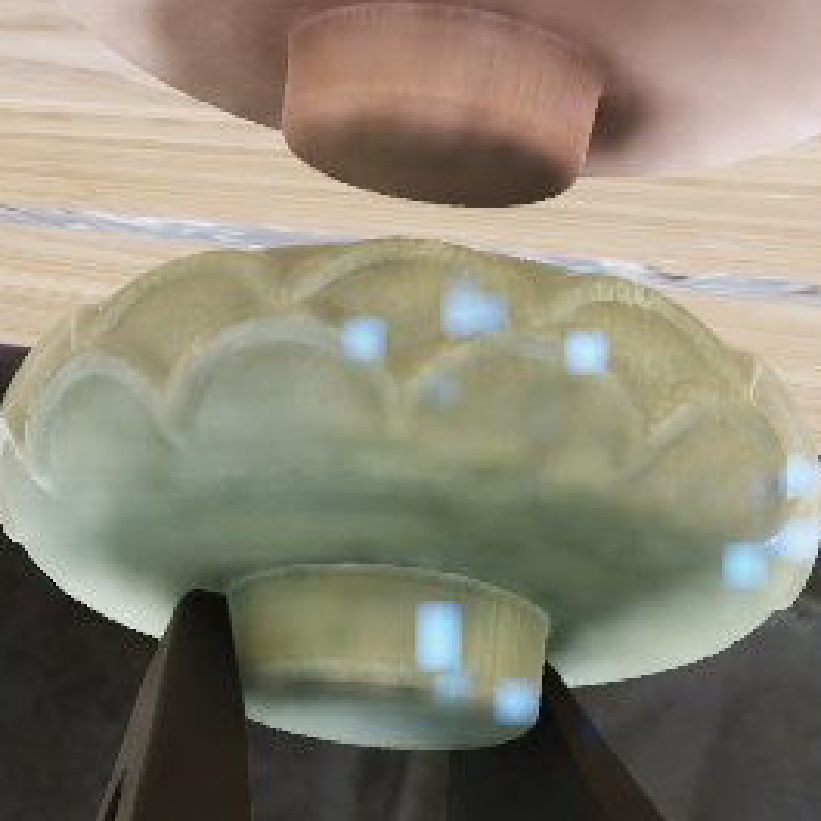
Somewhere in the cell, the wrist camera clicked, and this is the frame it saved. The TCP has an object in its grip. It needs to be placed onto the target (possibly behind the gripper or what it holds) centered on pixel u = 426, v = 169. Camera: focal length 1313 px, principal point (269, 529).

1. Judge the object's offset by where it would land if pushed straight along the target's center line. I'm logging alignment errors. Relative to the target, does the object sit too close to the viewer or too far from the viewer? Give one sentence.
It sits too far from the viewer.
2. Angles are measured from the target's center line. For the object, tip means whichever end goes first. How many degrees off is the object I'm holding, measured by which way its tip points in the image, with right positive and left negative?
-4°
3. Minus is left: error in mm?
1.6 mm
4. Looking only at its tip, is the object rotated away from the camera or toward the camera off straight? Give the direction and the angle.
Away from the camera, 20°
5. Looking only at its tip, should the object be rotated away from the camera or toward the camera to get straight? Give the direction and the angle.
Toward the camera, 20°
